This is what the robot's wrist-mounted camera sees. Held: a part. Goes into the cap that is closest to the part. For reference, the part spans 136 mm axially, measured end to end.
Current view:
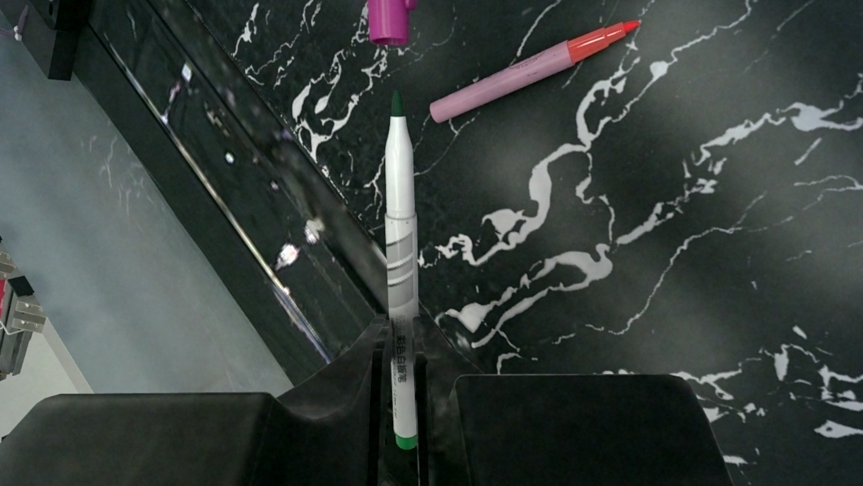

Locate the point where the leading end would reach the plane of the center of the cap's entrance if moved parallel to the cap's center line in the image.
(395, 38)
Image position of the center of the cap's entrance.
(389, 41)
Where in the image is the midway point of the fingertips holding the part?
(404, 308)
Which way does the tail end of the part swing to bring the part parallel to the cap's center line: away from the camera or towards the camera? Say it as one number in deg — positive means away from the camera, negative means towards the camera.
-9
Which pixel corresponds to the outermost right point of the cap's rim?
(406, 41)
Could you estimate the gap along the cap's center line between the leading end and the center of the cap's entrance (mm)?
13
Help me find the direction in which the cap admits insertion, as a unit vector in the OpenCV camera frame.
[-0.01, -0.96, -0.27]
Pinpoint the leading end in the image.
(397, 90)
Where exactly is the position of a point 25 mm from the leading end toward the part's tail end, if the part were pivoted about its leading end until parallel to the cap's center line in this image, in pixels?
(400, 181)
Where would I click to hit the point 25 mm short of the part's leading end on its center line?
(399, 179)
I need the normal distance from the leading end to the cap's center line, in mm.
4
